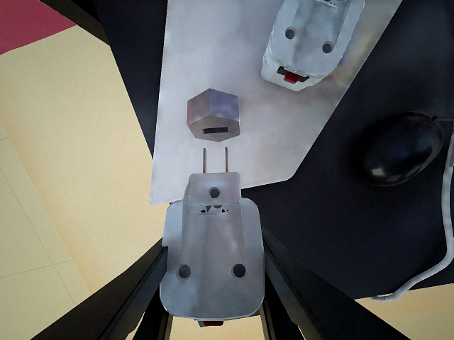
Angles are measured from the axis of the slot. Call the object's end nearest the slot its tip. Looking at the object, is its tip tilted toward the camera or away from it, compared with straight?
away
